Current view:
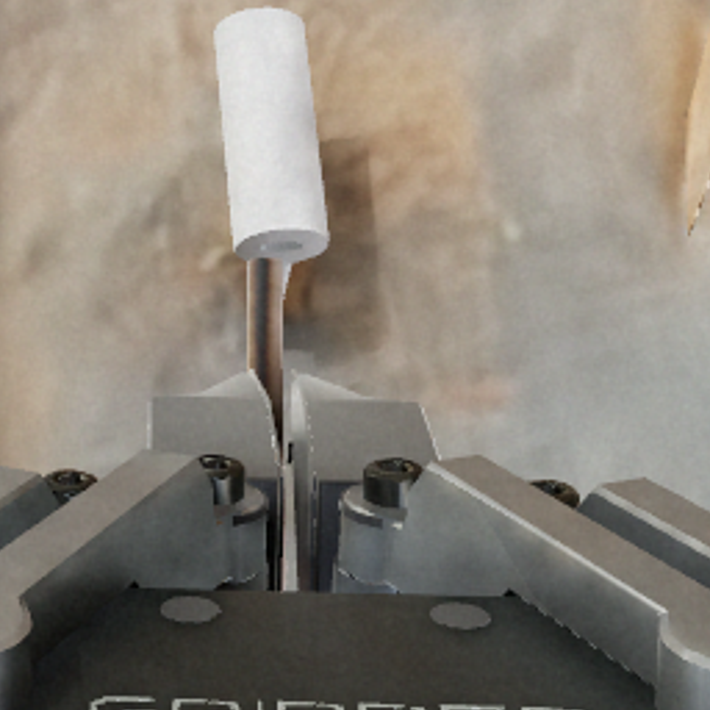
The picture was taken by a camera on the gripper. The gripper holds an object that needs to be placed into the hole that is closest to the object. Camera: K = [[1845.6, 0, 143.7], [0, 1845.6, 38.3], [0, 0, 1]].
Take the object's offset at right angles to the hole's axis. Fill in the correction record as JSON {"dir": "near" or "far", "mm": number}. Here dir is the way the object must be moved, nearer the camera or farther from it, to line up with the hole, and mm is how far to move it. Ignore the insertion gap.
{"dir": "far", "mm": 4.9}

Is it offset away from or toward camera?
Toward

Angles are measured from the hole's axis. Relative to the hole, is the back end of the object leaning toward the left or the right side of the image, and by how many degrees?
Toward the left side, 4 degrees

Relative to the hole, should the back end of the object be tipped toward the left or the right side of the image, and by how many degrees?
Toward the right side, 4 degrees

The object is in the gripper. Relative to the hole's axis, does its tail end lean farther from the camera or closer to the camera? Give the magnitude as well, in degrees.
Closer, 1°

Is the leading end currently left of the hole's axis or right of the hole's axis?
Left

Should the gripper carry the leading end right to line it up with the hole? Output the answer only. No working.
Yes
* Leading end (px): (264, 260)
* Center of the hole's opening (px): (281, 246)
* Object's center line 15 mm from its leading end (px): (266, 372)
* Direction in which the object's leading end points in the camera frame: [0.02, -0.88, 0.48]
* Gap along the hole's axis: 3.5 mm
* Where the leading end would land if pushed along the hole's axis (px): (262, 234)
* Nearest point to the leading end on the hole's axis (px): (284, 272)
